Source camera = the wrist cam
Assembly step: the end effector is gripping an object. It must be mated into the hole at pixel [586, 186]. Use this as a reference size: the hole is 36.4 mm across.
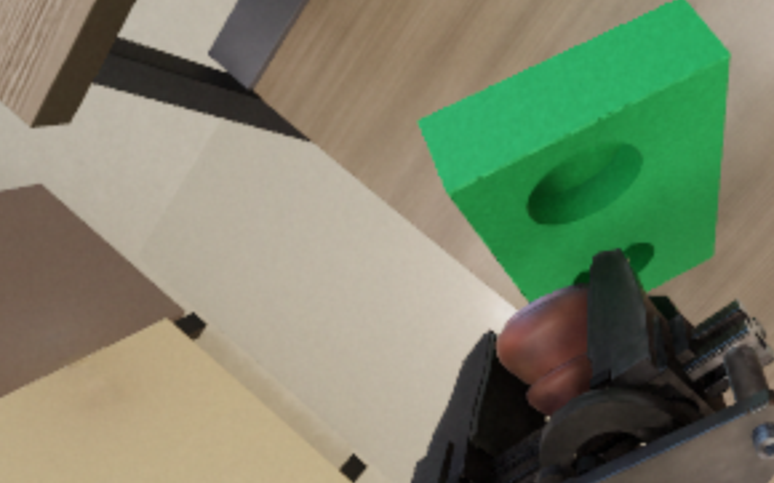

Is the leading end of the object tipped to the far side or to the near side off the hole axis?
Near side

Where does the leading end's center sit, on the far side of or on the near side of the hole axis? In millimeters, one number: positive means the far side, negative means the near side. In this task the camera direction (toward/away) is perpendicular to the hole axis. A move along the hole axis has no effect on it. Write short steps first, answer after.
Leading end at (549, 308), hole at (586, 186)
Gap along the axis ≈ 23.9 mm
Pushed straight in, it lands at (516, 237)
Its miss has a component of 13.9 px to the far side
Scale that way ≈ 1.62 px/mm
Offset = 13.9 / 1.62 = 8.6 mm
Answer: +8.6

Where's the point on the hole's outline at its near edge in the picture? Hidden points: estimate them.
(574, 154)

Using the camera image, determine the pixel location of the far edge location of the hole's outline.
(595, 212)

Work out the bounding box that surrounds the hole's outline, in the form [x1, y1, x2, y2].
[526, 143, 642, 225]

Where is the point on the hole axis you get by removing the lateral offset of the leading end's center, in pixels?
(625, 255)
